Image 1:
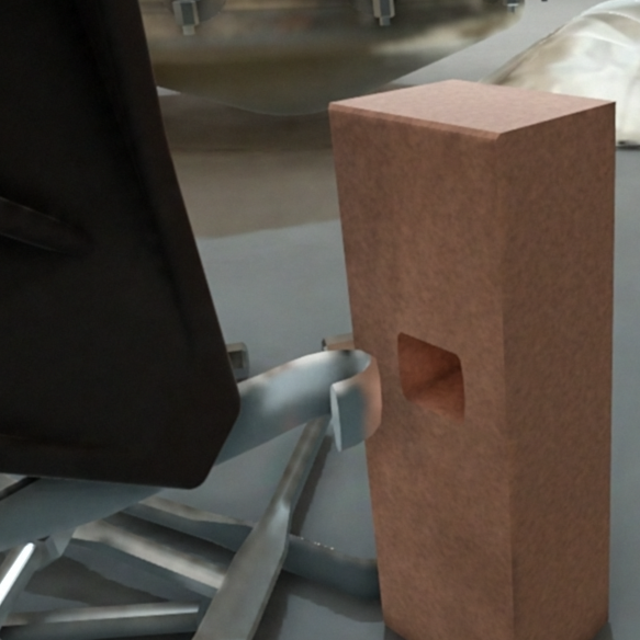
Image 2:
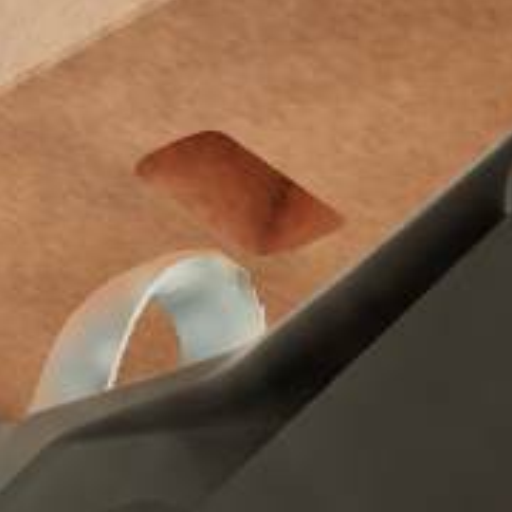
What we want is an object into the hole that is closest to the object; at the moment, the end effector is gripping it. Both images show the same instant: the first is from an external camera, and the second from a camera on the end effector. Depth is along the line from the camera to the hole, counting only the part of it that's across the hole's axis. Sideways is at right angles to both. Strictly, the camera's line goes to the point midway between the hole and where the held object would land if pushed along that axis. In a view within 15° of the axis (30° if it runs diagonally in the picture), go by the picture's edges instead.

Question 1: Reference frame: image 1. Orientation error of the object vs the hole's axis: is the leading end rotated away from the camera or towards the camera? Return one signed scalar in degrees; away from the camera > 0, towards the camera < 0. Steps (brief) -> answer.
If it were straight, the object would be seen about 58° from end-on
It's seen about 60° from end-on
Its rear end leans 60 - 58 = 2° away from the camera, so its leading end points towards the camera
Answer: -2

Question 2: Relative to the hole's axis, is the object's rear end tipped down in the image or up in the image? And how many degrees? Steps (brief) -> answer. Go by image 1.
Leading end at (373, 382)
30 mm back along its center line: (172, 470)
If it were straight, that would be at (182, 483)
The difference has a component of 15.8 px up in the image
At about 8.14 px/mm, that's 15.8 / 8.14 = 1.9 mm
Its rear end leans asin(1.9 / 30) = 4° that way, so its leading end points down in the image
Answer: 4° up

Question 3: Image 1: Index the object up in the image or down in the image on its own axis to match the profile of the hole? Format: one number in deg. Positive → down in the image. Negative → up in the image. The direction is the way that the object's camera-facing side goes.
+1

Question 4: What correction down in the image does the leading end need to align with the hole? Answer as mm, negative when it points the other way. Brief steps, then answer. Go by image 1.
Leading end at (373, 382), hole at (430, 377)
Gap along the axis ≈ 9.3 mm
Pushed straight in, it lands at (419, 358)
Its miss has a component of 22.4 px up in the image
Scale that way ≈ 6.33 px/mm
Offset = 22.4 / 6.33 = 3.5 mm
Answer: +3.5

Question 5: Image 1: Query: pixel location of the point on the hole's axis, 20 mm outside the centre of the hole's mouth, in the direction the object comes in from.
(325, 436)

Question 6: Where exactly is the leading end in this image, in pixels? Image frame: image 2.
(199, 272)

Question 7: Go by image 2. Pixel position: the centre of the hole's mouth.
(238, 195)

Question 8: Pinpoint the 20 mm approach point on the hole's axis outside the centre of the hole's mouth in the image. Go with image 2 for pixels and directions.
(154, 413)

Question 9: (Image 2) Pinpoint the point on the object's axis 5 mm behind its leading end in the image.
(176, 325)

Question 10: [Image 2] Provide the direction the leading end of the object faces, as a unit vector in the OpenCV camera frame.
[0.36, -0.79, 0.50]

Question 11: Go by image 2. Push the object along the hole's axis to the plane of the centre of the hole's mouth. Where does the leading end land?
(238, 171)
